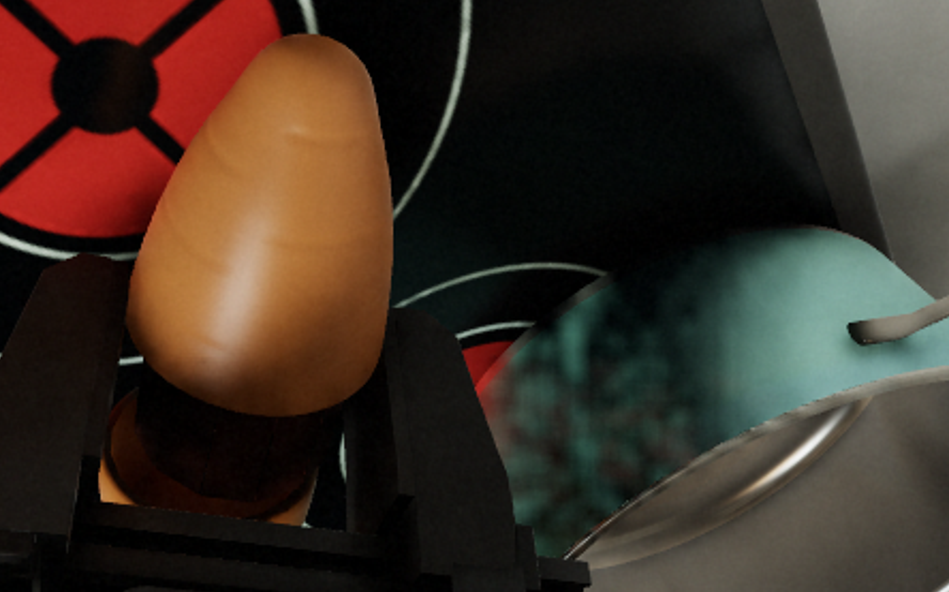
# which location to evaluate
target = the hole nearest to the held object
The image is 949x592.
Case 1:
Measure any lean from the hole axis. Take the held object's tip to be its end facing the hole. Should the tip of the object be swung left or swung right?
It should be swung right.

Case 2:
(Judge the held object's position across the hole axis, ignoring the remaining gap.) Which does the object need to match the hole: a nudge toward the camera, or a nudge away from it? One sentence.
It needs a nudge away from the camera.

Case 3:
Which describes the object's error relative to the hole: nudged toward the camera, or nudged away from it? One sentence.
It's nudged toward the camera.

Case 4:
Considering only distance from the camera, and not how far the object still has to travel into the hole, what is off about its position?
It is too close to the camera

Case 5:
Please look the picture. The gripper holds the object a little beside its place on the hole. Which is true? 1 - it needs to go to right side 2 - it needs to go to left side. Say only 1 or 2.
2
